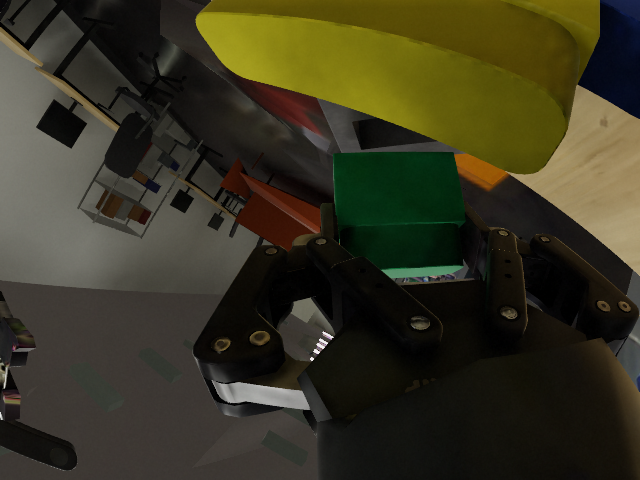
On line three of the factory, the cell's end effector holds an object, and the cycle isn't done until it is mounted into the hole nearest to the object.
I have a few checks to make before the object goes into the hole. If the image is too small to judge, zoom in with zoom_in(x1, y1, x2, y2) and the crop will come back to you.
zoom_in(190, 0, 520, 330)
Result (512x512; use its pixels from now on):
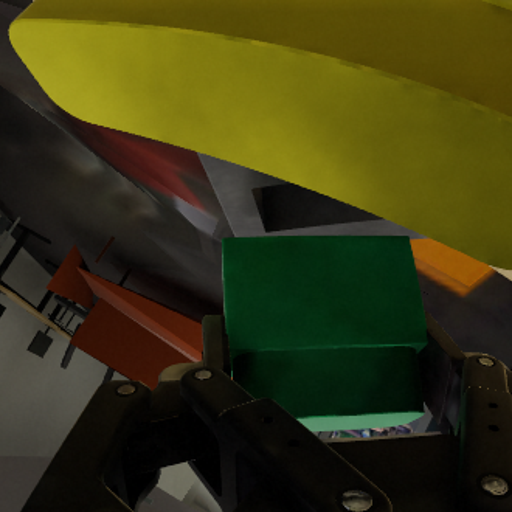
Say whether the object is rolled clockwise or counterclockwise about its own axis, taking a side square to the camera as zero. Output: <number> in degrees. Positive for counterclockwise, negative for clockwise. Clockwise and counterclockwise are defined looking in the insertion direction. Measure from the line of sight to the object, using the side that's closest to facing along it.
-12
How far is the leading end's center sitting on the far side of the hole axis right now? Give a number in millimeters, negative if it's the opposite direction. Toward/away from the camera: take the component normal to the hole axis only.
-8.8
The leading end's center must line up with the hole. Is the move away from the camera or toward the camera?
away
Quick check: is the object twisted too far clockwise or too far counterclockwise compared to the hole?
clockwise
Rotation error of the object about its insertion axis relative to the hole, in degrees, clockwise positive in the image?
+13
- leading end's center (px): (312, 257)
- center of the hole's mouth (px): (341, 201)
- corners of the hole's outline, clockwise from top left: (250, 188), (427, 169), (418, 216), (265, 232)
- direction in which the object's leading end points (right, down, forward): [-0.03, -0.96, 0.27]
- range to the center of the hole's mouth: 20.2 cm
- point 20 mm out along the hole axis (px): (349, 247)
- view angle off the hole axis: 57°
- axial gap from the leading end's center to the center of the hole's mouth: 27.0 mm
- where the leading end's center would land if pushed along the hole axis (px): (303, 194)
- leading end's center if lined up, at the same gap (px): (351, 263)
